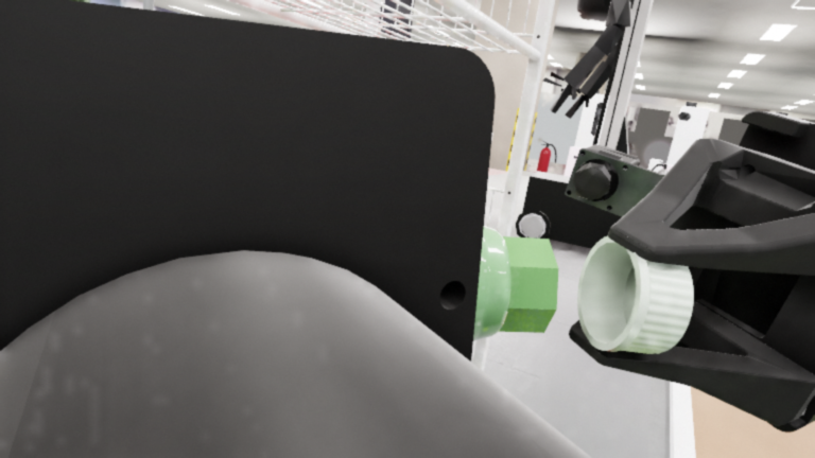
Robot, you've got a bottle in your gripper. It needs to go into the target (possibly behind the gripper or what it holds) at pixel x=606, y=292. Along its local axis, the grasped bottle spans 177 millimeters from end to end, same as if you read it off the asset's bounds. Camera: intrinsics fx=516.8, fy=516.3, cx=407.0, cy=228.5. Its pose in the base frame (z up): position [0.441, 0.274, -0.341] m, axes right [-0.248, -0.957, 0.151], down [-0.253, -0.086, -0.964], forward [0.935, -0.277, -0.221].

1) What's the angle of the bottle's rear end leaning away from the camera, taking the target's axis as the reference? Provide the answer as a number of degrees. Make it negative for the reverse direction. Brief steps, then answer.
If it were straight, the bottle would be seen about 67° from end-on
It's seen about 69° from end-on
Its rear end leans 69 - 67 = 2° farther from the camera, so its leading end points closer to the camera
=> 2
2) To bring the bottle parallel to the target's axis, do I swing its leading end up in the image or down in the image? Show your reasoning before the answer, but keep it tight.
Leading end at (539, 283)
10 mm back along its center line: (504, 282)
If it were straight, that would be at (504, 279)
The difference has a component of 3.0 px down in the image
At about 3.68 px/mm, that's 3.0 / 3.68 = 0.8 mm
Its rear end leans asin(0.8 / 10) = 5° that way, so its leading end points up in the image
=> Down
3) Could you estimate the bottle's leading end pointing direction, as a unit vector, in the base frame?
[-0.15, -0.99, 0.08]
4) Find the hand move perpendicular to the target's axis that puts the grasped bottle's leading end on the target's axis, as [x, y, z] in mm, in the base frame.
[-0.5, 0.1, 0.1]
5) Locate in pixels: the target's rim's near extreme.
(636, 295)
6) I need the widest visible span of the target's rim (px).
102 px
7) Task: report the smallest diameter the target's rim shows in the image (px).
55 px
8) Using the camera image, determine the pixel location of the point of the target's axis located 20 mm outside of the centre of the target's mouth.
(538, 283)
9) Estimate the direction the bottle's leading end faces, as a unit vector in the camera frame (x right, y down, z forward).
[0.99, 0.05, 0.12]
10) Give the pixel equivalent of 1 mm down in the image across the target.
3.6
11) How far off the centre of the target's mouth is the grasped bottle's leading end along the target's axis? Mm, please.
19.7 mm
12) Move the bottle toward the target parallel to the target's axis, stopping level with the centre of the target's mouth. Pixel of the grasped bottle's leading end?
(605, 291)
